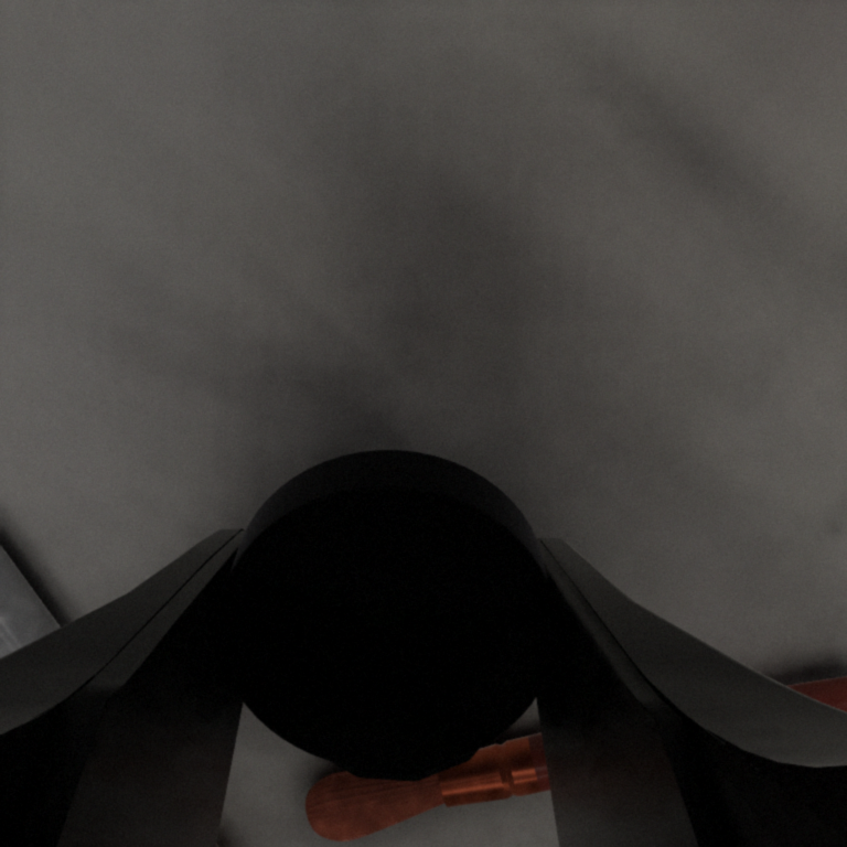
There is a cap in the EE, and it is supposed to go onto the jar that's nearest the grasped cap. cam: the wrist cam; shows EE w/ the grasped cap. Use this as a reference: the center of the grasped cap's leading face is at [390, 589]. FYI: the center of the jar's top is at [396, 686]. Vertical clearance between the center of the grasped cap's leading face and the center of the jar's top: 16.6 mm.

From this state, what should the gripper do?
Swing the cap's back end 5.6° toward the viewer, pivoting on its leading end. Move the cap 1.6 mm to the right and 27.8 mm away from the viewer. Then slide it straight on.
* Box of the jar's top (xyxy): [282, 583, 508, 780]
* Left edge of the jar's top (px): [280, 682]
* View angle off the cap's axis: 33.2°
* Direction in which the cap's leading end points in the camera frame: [-0.01, -0.39, 0.92]
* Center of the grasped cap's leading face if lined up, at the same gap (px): [394, 744]
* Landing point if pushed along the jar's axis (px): [392, 543]
